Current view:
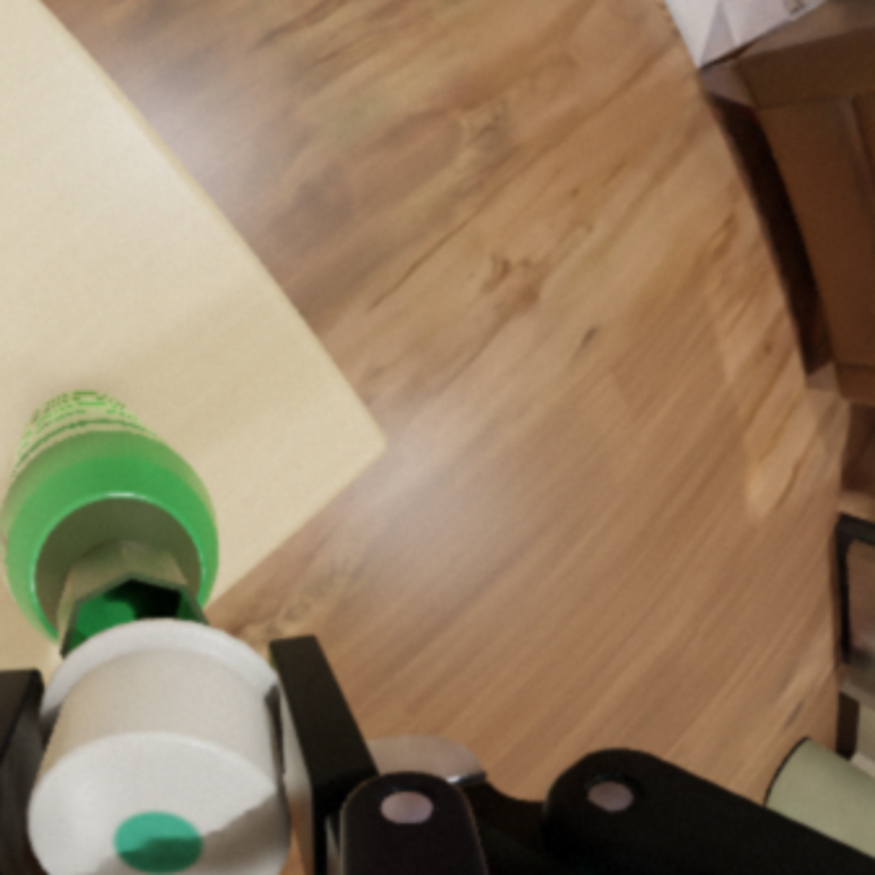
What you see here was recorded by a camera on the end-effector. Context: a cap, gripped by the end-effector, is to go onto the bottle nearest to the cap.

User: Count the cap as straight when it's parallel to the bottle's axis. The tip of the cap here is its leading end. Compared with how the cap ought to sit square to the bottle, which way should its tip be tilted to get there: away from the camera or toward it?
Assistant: Toward it

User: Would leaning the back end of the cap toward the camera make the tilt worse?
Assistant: Yes

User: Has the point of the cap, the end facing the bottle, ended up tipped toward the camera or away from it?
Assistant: Away from it

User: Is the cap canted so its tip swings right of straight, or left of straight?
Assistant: Right

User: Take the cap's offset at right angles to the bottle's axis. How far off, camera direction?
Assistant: 2 mm too close to the camera.
